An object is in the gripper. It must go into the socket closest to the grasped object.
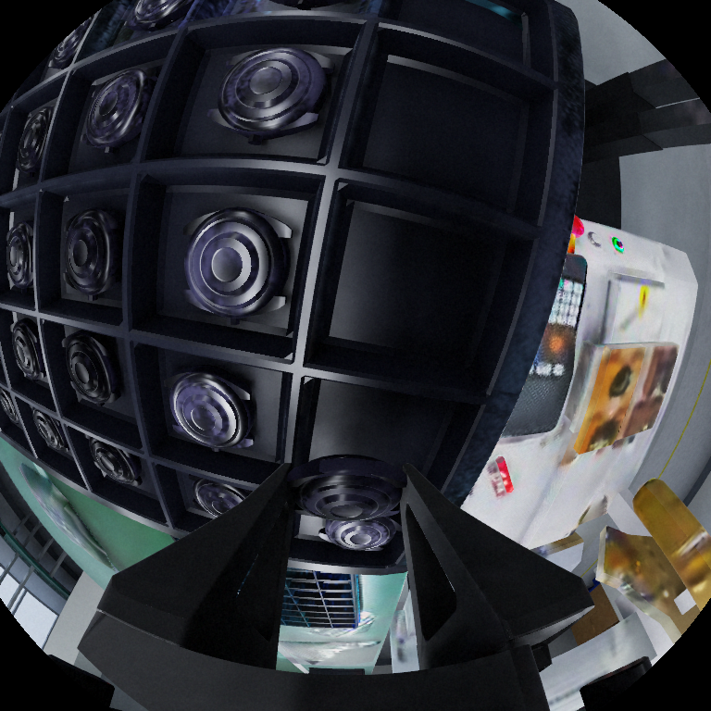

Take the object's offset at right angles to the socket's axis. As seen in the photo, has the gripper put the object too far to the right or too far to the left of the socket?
It has put it too far to the left.
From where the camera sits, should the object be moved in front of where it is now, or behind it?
in front
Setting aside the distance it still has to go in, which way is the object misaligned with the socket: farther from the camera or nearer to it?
Farther
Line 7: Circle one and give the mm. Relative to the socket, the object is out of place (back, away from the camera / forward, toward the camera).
Back, away from the camera, 2.9 mm
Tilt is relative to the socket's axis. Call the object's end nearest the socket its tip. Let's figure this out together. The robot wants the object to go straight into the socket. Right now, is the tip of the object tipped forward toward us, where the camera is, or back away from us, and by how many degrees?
Forward toward us, 15 degrees.
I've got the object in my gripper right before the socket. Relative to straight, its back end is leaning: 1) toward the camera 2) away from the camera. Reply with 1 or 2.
2
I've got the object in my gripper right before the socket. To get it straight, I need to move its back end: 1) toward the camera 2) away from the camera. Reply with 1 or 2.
1
